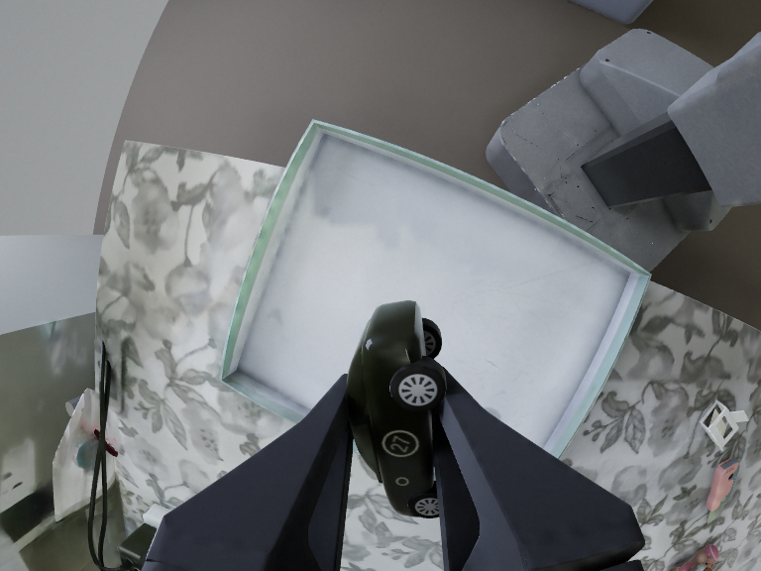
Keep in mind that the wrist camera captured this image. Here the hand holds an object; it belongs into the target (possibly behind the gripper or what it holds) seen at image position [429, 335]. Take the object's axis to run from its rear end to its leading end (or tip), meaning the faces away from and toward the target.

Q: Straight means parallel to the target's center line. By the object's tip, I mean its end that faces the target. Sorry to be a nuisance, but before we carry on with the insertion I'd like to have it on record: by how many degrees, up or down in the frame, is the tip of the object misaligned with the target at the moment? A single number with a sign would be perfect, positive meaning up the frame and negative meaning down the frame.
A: +11°
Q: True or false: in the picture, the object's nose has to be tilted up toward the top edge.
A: False
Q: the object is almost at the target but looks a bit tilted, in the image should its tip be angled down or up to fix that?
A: its tip should be angled down.
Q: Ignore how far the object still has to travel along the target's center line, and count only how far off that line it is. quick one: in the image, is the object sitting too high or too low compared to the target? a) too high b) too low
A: a
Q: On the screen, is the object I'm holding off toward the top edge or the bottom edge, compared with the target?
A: top
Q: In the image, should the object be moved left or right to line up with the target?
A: Right
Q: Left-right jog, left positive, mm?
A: -6.1 mm
